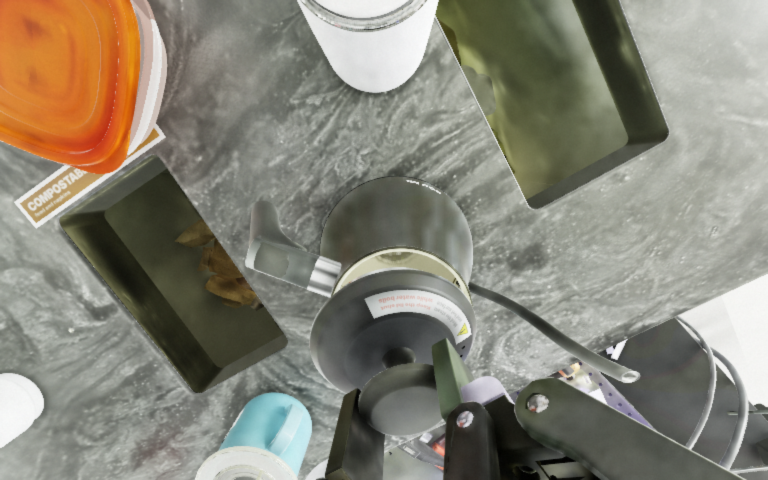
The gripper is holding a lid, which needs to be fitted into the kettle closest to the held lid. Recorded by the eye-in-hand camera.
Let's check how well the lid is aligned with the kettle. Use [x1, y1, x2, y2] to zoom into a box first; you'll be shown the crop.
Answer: [160, 140, 470, 450]
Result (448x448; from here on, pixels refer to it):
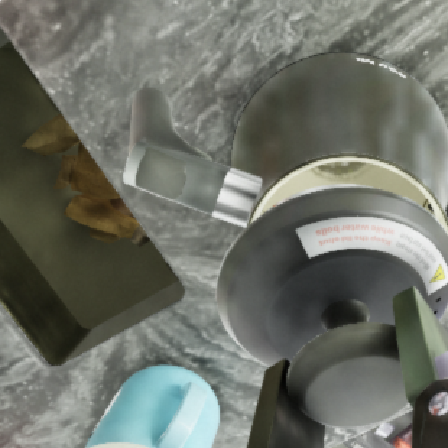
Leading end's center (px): (334, 265)
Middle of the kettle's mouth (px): (347, 256)
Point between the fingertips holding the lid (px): (357, 354)
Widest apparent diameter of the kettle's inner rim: 196 px
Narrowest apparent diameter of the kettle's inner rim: 180 px
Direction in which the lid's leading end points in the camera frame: [-0.13, -0.46, 0.88]
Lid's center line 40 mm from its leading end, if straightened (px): (334, 337)
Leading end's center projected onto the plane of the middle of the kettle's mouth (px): (334, 247)

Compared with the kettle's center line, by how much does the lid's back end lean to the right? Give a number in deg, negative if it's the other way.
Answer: 7.6

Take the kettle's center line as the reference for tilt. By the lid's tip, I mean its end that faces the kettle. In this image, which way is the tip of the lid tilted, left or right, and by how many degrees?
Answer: Left, 7.6 degrees

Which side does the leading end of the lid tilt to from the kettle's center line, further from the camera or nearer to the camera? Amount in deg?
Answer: Nearer, 16.1°

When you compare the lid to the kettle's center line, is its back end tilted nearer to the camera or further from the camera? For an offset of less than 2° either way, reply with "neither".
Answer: Further

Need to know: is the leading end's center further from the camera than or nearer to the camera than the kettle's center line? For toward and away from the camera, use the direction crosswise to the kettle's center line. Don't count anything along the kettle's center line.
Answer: Nearer

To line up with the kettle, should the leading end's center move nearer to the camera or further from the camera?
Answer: Further
